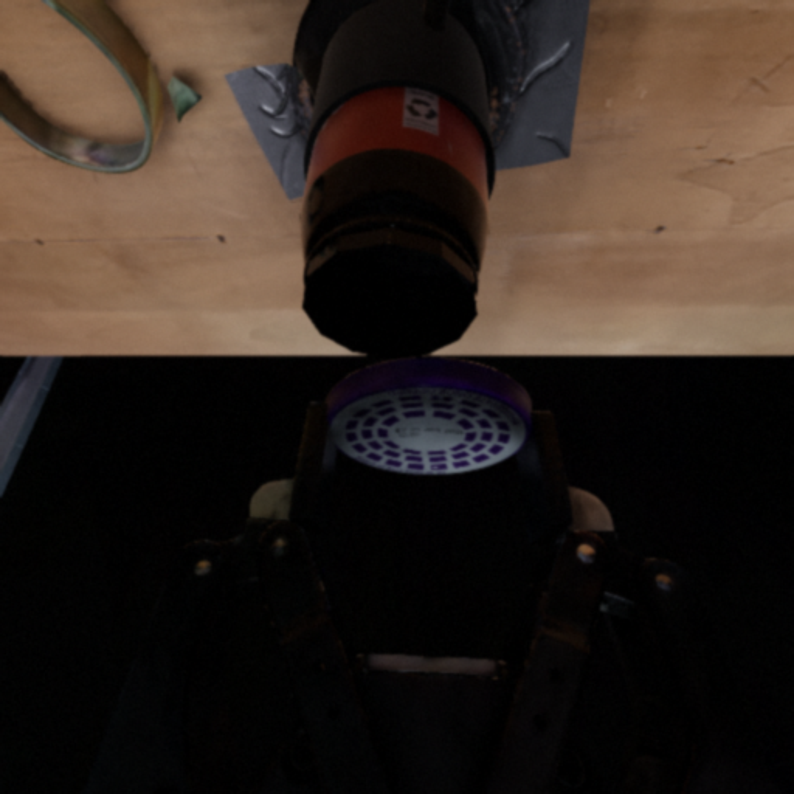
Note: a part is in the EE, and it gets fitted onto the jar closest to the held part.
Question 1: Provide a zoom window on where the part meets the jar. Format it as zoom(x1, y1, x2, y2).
zoom(200, 90, 600, 490)
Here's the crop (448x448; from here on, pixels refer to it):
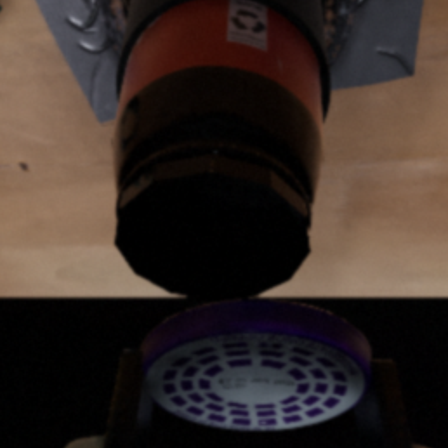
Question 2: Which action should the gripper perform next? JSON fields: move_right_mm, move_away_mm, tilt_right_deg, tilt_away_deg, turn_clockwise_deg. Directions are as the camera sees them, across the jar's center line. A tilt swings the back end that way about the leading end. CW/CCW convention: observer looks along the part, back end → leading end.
{"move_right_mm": -13.8, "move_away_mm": -11.7, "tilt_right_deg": 0, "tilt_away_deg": 3, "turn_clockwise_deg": 0}
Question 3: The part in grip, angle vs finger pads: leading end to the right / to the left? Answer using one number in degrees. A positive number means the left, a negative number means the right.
0
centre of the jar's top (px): (212, 248)
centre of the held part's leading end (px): (253, 365)
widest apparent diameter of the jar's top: 197 px
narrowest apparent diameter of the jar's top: 127 px
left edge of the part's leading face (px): (141, 361)
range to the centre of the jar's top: 15.0 cm
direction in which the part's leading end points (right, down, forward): [0.04, -0.86, 0.51]
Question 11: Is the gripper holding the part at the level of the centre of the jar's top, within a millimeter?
no
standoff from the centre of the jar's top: 33.8 mm
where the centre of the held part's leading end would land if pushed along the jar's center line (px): (254, 272)
